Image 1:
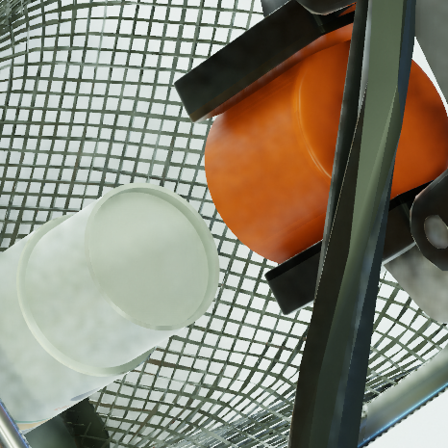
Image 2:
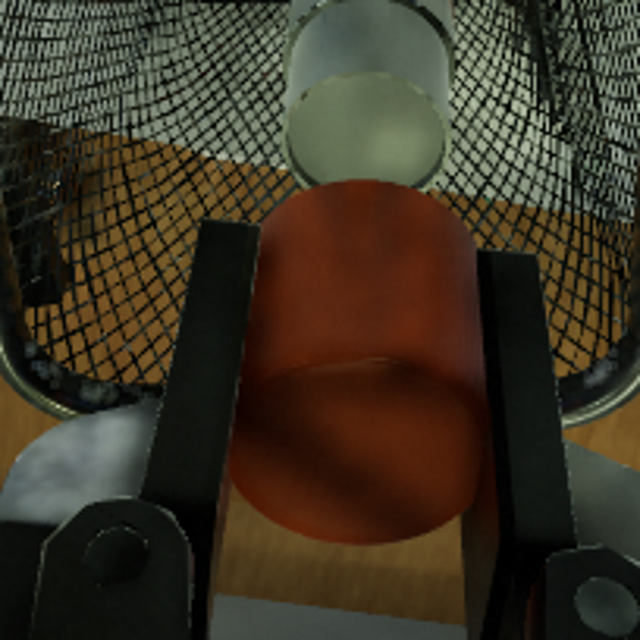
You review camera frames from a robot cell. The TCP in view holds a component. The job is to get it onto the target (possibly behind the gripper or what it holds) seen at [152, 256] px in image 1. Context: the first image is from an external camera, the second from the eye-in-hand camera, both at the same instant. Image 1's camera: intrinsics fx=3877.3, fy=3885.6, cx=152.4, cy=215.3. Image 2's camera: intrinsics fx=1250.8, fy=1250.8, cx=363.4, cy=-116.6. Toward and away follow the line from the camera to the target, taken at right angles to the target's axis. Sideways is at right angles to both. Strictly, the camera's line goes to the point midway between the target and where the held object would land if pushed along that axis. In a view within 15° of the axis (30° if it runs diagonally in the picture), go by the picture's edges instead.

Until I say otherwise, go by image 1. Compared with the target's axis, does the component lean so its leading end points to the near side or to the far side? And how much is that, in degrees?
0°
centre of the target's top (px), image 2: [366, 142]
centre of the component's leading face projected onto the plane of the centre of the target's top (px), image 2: [370, 112]
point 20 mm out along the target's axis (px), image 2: [361, 240]
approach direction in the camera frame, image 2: [0.03, -0.42, 0.91]
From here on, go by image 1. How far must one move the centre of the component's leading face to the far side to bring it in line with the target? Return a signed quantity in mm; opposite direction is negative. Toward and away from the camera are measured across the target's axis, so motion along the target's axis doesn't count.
-5
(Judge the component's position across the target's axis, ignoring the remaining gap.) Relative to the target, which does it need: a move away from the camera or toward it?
toward
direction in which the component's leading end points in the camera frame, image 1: [-0.49, 0.32, 0.81]
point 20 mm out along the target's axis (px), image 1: [218, 214]
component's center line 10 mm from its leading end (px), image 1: [319, 156]
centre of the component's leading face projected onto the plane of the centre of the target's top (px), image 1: [177, 245]
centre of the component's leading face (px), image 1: [283, 178]
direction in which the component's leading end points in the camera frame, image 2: [0.02, -0.42, 0.91]
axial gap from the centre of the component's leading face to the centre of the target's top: 31 mm
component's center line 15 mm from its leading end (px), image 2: [360, 374]
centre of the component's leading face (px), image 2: [363, 273]
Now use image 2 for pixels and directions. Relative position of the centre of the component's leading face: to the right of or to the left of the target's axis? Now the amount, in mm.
0 mm
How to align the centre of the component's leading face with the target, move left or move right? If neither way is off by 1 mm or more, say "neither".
neither
